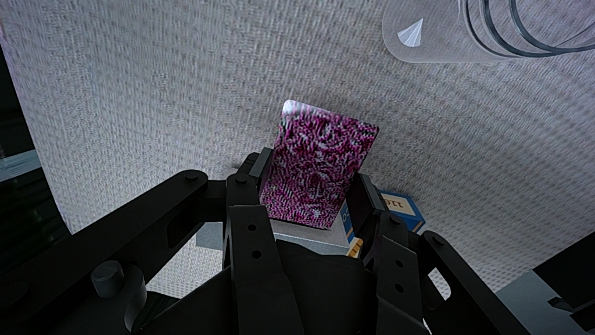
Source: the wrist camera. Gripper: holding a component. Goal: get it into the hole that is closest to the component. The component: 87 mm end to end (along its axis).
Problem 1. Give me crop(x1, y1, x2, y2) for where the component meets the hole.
crop(190, 70, 400, 280)
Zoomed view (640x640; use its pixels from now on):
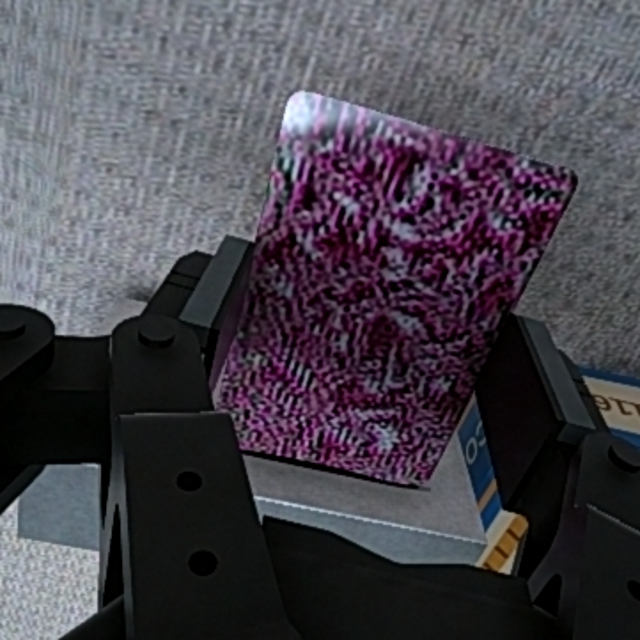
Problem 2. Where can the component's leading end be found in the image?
x=319, y=465
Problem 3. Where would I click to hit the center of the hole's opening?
x=317, y=465
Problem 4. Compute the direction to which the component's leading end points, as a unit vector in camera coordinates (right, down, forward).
[-0.26, 0.84, 0.47]
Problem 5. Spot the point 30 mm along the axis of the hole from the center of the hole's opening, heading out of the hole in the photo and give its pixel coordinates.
x=349, y=380
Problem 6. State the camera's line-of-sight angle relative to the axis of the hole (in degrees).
47°
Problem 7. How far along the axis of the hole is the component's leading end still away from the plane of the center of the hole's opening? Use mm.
7.9 mm
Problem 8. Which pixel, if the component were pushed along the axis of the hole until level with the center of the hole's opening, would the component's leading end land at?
x=311, y=486
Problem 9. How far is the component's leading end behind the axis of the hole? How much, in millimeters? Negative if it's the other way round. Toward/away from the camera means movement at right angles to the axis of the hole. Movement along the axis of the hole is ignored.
-7.8
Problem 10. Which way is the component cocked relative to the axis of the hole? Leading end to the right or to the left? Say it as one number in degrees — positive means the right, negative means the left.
1
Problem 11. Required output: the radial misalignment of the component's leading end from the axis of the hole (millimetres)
7.8 mm
